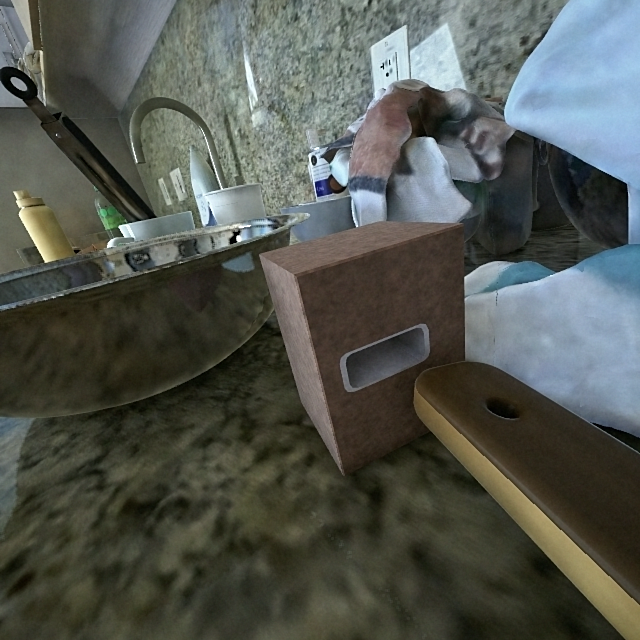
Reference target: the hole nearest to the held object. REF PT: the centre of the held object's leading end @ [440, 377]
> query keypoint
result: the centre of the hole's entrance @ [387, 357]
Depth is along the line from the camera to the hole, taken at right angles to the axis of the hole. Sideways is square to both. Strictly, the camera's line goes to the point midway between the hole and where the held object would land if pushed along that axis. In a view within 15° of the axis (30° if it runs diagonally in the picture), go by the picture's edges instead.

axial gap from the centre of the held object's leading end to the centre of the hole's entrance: 8.9 mm
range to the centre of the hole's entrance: 8.7 cm
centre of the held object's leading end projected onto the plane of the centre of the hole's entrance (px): [419, 363]
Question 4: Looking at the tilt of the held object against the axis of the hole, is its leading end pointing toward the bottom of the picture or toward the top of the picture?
up
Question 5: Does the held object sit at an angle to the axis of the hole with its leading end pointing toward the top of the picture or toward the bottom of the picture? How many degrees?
up, 6°
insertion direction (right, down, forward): [-0.37, -0.30, 0.88]
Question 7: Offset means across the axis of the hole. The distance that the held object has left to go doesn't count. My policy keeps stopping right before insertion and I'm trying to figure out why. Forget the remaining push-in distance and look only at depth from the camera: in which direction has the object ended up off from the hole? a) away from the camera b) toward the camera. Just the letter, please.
a
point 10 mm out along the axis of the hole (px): [410, 374]
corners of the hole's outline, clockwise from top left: [344, 356], [423, 325], [425, 358], [351, 391]
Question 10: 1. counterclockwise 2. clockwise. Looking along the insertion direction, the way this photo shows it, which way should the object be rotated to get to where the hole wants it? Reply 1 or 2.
1
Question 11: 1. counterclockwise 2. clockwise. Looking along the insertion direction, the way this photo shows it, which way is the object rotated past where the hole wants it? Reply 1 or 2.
2
